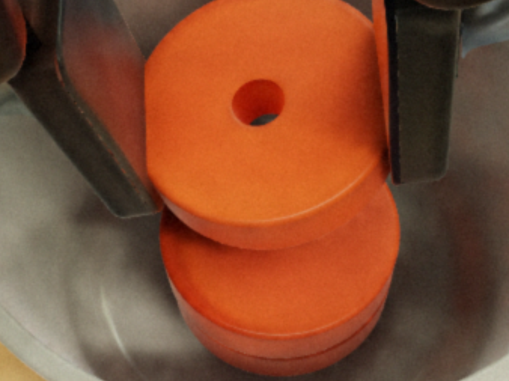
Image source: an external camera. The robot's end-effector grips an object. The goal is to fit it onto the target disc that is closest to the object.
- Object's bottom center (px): (271, 132)
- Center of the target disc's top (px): (278, 224)
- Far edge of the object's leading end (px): (268, 25)
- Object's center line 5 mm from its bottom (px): (265, 116)
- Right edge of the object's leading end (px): (401, 120)
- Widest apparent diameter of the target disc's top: 242 px
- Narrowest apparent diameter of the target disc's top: 215 px
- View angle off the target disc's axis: 27°
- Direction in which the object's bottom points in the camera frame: [0.22, 0.34, 0.92]
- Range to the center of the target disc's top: 13.0 cm
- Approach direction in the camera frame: [0.08, 0.42, 0.90]
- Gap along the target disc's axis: 12 mm
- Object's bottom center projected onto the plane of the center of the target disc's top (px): (272, 173)
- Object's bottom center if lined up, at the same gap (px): (277, 186)
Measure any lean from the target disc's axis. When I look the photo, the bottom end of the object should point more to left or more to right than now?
left
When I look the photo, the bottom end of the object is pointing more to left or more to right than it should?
right
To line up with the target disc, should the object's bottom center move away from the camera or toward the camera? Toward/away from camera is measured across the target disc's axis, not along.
Toward
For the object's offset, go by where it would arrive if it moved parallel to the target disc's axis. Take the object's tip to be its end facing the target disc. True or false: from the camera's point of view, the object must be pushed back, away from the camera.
False
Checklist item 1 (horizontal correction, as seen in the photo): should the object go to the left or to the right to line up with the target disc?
Right
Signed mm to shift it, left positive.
-1 mm
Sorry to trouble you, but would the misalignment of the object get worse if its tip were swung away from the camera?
Yes
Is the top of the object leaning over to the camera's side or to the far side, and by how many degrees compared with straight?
To the camera's side, 5 degrees.
